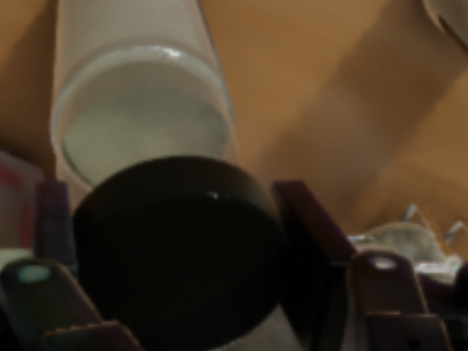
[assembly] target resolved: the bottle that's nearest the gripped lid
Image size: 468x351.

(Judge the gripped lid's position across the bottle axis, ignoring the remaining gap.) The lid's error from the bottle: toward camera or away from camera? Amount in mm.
Away from camera, 10.2 mm.
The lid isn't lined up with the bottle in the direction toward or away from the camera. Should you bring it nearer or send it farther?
Nearer
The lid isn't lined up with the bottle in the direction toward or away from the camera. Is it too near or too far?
Too far
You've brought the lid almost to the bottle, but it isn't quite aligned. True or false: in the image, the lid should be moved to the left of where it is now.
True
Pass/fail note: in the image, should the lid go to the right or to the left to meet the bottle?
To the left
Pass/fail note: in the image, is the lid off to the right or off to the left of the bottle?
Off to the right
